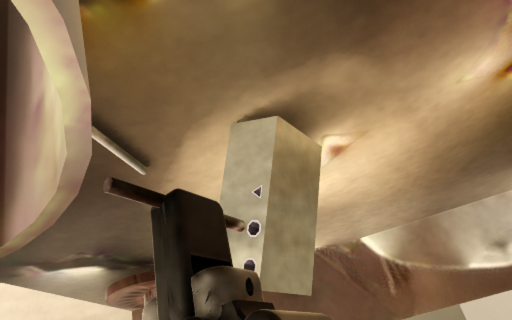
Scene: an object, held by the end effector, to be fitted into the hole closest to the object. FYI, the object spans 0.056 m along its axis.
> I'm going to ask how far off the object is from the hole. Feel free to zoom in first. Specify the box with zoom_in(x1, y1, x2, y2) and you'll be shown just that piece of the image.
zoom_in(200, 190, 300, 290)
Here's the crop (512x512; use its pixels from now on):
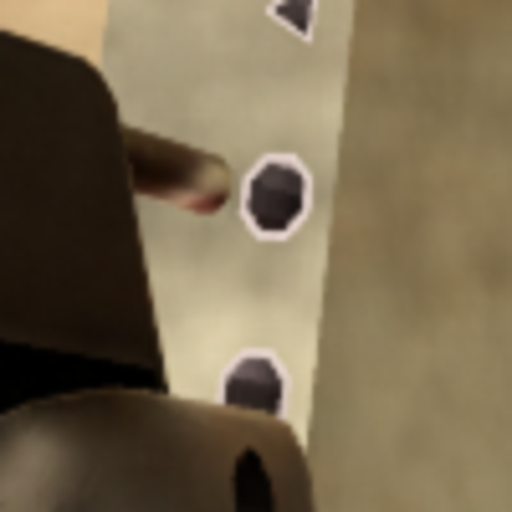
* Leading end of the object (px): [209, 185]
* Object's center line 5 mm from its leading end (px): [164, 170]
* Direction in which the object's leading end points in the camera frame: [0.61, 0.32, 0.72]
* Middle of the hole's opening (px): [276, 196]

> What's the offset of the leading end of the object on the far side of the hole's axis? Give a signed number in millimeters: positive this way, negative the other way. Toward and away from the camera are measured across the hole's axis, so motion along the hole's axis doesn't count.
-4.9

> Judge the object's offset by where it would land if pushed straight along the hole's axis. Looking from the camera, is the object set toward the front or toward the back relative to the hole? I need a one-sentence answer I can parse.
It is set toward the front.

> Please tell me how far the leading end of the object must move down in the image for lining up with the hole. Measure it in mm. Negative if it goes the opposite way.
-0.6
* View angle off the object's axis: 42.2°

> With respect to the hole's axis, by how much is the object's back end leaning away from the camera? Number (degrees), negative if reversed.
2.3
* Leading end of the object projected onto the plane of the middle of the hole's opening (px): [321, 217]
